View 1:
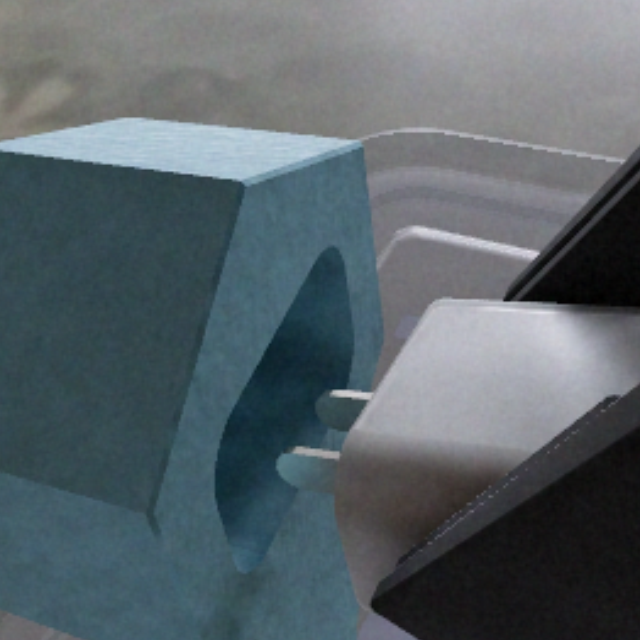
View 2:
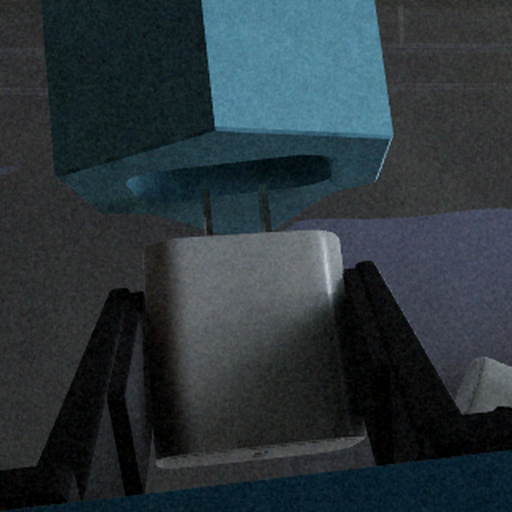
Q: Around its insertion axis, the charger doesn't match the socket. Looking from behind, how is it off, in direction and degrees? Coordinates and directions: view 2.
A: Clockwise by 10°
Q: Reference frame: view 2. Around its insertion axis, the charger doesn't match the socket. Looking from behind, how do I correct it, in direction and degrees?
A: Counter-clockwise by 10°
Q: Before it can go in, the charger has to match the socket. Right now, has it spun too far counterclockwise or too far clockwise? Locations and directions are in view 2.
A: clockwise
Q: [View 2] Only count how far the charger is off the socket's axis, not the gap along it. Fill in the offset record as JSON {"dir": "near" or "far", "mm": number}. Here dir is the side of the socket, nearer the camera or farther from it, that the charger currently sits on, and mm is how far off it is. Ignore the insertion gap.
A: {"dir": "far", "mm": 5.7}
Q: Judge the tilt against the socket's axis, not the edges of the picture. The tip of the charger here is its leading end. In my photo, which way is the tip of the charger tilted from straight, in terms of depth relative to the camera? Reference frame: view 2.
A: Away from the camera
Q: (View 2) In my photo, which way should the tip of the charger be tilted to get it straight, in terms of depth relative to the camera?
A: Toward the camera
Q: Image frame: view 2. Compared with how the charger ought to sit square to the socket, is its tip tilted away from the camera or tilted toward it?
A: Away from the camera
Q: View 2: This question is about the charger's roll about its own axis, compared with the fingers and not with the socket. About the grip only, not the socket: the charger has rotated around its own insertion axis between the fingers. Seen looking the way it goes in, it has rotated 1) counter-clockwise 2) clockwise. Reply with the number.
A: 2
